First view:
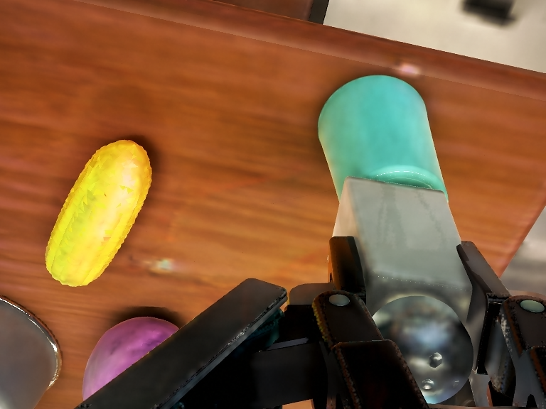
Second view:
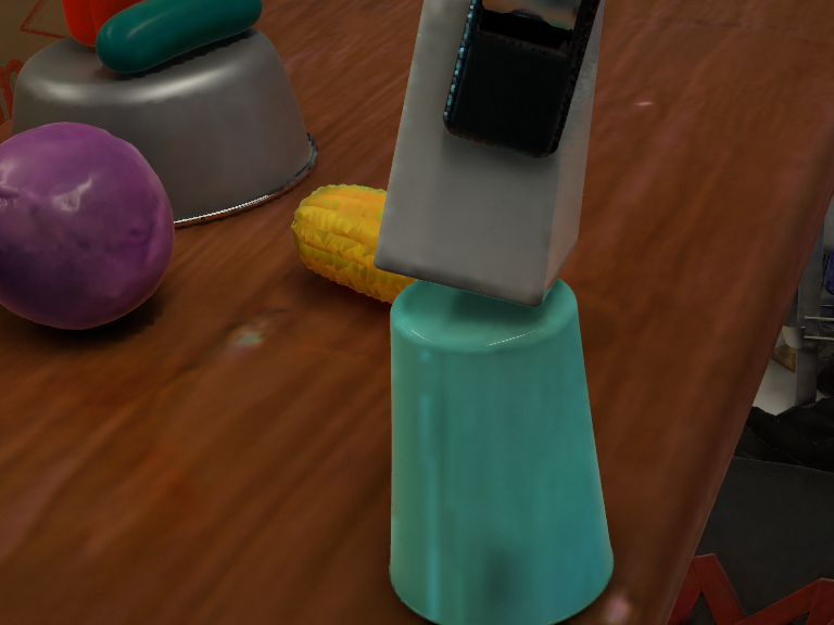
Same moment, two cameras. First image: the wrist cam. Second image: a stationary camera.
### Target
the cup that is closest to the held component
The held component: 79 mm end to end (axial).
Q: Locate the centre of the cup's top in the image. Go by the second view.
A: (482, 299)
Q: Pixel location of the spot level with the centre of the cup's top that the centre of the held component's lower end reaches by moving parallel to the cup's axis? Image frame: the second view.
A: (479, 287)
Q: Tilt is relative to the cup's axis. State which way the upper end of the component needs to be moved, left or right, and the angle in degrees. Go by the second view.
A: Left, 12 degrees
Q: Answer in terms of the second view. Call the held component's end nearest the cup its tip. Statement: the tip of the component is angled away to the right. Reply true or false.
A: false
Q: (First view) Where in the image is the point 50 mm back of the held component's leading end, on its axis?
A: (406, 309)
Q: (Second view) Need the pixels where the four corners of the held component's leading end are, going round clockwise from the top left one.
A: (423, 212), (577, 248), (539, 311), (370, 270)
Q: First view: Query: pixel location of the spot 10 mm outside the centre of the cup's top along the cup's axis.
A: (400, 229)
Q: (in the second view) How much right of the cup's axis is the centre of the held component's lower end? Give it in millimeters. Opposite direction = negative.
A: -0.4
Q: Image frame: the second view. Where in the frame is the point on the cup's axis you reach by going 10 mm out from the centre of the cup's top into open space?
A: (479, 254)
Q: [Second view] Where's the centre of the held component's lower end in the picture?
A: (477, 259)
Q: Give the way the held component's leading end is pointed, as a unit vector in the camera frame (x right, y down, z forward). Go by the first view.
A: [0.06, -0.42, 0.90]
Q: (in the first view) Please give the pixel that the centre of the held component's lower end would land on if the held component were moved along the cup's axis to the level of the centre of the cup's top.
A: (380, 215)
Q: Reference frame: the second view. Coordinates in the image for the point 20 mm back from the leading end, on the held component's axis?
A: (491, 168)
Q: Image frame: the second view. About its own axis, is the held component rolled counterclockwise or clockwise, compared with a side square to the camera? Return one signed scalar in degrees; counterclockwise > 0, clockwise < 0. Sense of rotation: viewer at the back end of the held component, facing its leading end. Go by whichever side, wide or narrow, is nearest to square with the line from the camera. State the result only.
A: -12
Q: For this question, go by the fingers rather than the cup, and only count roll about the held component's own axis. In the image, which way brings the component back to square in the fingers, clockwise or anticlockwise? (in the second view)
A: anticlockwise
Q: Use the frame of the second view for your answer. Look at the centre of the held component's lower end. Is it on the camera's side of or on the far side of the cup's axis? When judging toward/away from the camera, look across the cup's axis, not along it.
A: far side
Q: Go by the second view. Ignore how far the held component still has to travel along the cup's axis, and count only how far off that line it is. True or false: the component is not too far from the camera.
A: False
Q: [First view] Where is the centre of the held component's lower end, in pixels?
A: (383, 226)
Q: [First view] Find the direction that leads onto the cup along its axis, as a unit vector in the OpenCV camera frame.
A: [0.01, -0.59, 0.81]
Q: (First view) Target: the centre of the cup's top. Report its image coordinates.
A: (396, 212)
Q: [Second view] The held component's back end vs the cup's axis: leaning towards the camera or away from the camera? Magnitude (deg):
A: away, 1 deg
